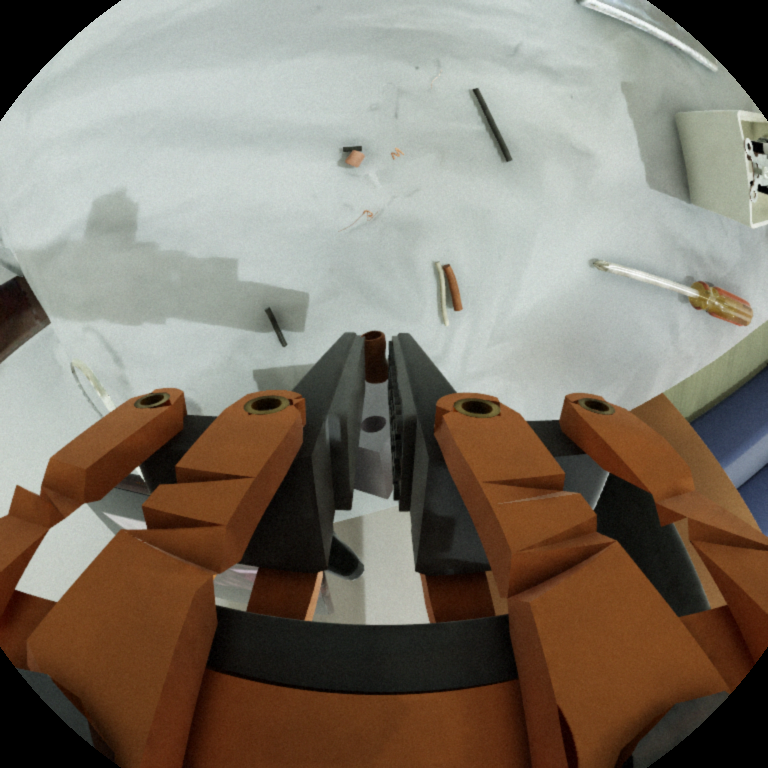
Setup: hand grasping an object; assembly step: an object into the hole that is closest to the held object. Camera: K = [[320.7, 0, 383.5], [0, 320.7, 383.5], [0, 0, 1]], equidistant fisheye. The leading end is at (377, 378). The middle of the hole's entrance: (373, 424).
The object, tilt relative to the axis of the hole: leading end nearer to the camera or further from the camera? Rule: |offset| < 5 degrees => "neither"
neither

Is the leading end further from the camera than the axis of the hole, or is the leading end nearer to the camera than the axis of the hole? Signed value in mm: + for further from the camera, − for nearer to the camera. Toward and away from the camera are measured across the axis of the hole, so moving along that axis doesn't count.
-4

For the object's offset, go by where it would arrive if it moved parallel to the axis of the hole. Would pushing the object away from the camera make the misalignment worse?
No

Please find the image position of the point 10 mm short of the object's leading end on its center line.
(374, 354)

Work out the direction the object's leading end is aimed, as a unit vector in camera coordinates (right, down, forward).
[0.09, 0.81, 0.58]

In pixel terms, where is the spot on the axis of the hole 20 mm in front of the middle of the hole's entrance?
(366, 384)

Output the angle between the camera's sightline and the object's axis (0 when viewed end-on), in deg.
55 degrees

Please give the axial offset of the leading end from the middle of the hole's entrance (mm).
25 mm

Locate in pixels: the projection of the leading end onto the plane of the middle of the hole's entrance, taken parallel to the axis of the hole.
(385, 429)

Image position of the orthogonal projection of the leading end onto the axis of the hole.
(364, 374)
